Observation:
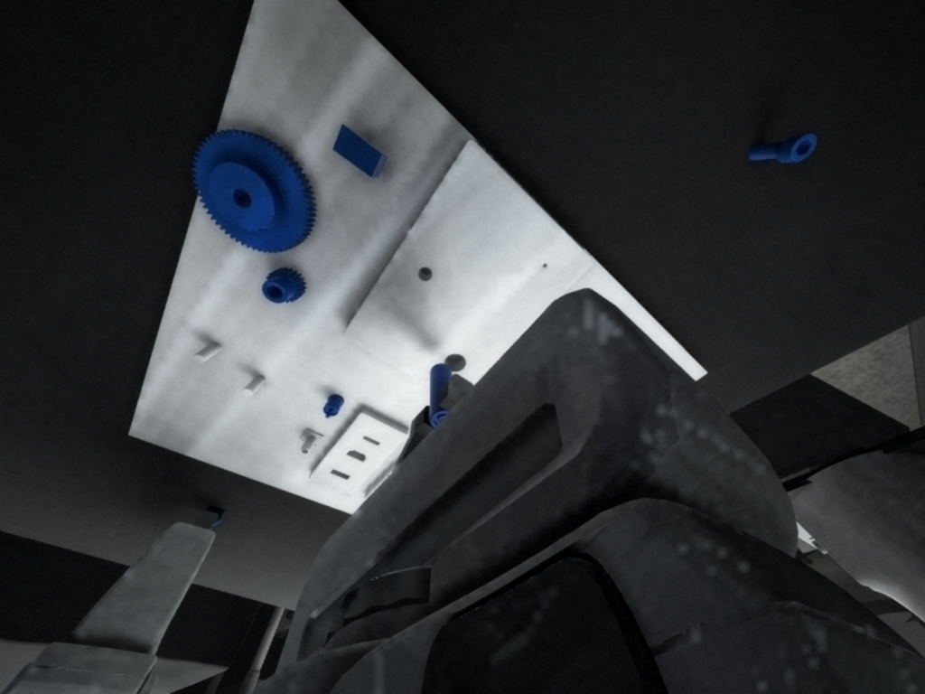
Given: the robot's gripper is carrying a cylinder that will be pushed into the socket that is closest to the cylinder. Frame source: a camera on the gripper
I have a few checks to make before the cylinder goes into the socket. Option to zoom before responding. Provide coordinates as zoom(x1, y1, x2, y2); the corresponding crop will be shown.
zoom(390, 330, 500, 440)
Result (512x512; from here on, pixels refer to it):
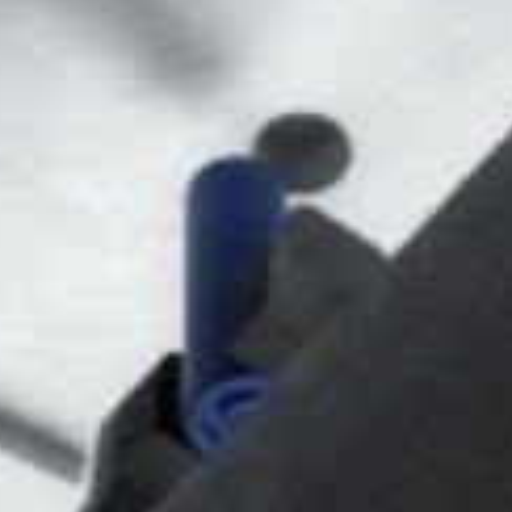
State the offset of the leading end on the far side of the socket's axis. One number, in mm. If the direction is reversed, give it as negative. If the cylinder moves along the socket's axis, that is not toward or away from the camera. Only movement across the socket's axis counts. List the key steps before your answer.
Leading end at (236, 197), socket at (301, 154)
Gap along the axis ≈ 15.2 mm
Pushed straight in, it lands at (239, 144)
Its miss has a component of 8.3 px toward the camera
Scale that way ≈ 4.95 px/mm
Offset = 8.3 / 4.95 = 1.7 mm
Answer: -1.7
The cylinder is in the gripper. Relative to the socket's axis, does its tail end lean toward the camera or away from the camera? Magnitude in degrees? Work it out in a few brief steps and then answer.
Leading end at (236, 197)
30 mm back along its center line: (241, 321)
If it were straight, that would be at (227, 324)
The difference has a component of 2.7 px toward the camera
At about 5.56 px/mm, that's 2.7 / 5.56 = 0.5 mm
Its tail end leans asin(0.5 / 30) = 1° that way, so its leading end points away from the camera
Answer: toward, 1 deg
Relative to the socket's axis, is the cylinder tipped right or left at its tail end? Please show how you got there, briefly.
Leading end at (236, 197)
30 mm back along its center line: (241, 321)
If it were straight, that would be at (227, 324)
The difference has a component of 14.2 px right
At about 7.25 px/mm, that's 14.2 / 7.25 = 2.0 mm
Its tail end leans asin(2.0 / 30) = 4° that way, so its leading end points left
Answer: right
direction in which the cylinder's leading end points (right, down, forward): [-0.09, -0.49, 0.86]
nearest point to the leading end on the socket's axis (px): (302, 207)
